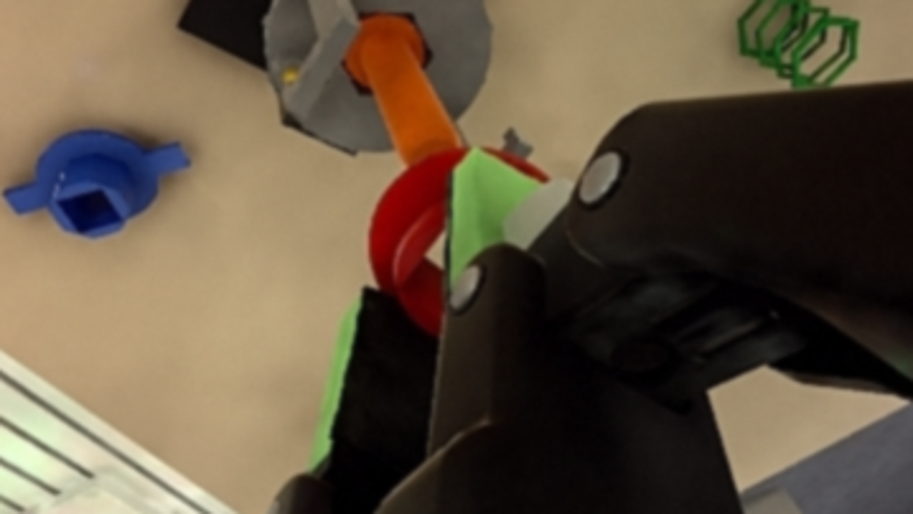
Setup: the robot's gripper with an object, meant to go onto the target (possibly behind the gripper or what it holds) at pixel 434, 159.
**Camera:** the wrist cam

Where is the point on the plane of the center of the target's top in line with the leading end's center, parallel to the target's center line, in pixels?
(441, 175)
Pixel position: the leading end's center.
(476, 249)
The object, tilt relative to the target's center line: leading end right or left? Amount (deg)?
right, 19°
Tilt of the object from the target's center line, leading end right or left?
right
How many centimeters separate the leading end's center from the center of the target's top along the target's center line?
2.7 cm
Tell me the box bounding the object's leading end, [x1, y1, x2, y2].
[375, 146, 582, 343]
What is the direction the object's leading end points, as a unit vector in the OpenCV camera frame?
[0.15, -0.30, 0.94]
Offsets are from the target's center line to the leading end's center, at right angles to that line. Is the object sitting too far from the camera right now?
Yes
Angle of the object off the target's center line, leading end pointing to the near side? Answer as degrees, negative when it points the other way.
-28
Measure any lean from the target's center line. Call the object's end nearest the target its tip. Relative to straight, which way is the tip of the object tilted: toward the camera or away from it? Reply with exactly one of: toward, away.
away
